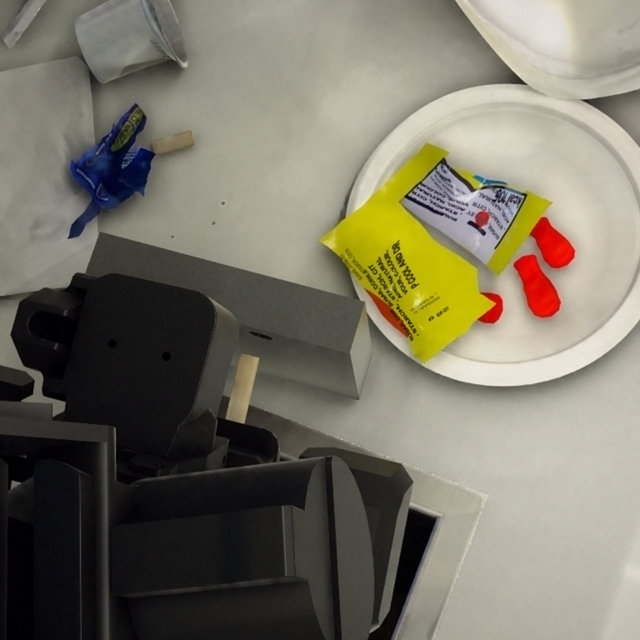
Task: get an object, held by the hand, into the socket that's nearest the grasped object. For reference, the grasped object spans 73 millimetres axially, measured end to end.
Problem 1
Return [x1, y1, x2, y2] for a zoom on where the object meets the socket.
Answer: [180, 310, 300, 430]
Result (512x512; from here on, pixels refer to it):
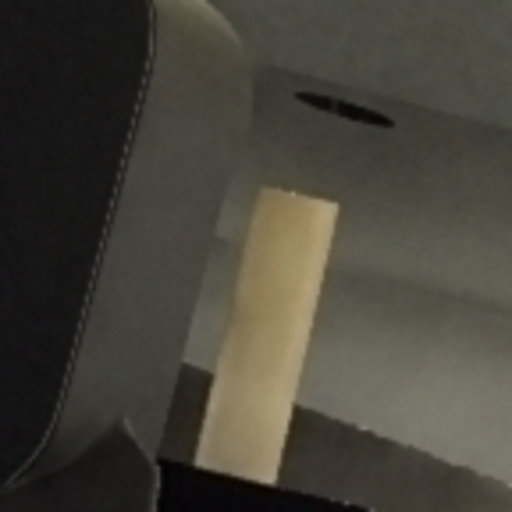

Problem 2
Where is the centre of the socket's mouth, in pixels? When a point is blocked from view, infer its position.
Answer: x=344, y=109

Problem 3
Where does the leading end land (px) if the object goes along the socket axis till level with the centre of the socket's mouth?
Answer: x=325, y=111

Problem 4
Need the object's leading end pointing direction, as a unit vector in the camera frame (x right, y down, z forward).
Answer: [0.22, -0.97, 0.02]

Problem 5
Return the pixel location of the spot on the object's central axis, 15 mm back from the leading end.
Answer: x=265, y=340

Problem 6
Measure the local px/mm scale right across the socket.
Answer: 10.0

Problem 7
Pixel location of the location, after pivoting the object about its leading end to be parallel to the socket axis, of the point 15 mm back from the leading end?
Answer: x=254, y=334

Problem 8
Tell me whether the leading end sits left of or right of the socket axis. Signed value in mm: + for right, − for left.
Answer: -1.8

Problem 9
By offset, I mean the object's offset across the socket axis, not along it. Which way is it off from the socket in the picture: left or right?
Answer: Left

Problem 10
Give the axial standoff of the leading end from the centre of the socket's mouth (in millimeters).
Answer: 9.0 mm

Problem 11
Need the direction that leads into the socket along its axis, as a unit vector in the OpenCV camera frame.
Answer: [0.29, -0.93, 0.25]

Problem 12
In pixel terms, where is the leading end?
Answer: x=298, y=194

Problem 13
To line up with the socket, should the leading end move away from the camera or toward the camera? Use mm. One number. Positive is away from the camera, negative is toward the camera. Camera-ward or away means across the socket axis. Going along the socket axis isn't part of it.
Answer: -3.6

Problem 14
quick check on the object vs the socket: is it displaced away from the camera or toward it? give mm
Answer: away from the camera, 3.6 mm

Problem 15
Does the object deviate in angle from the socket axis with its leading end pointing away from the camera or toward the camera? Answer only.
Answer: Toward

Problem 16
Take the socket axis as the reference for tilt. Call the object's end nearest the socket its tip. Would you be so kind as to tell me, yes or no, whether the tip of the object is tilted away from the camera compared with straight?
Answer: No

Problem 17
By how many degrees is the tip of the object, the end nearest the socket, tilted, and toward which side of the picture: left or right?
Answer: 5° to the left

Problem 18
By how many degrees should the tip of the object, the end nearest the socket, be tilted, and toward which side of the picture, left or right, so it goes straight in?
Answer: 5° to the right
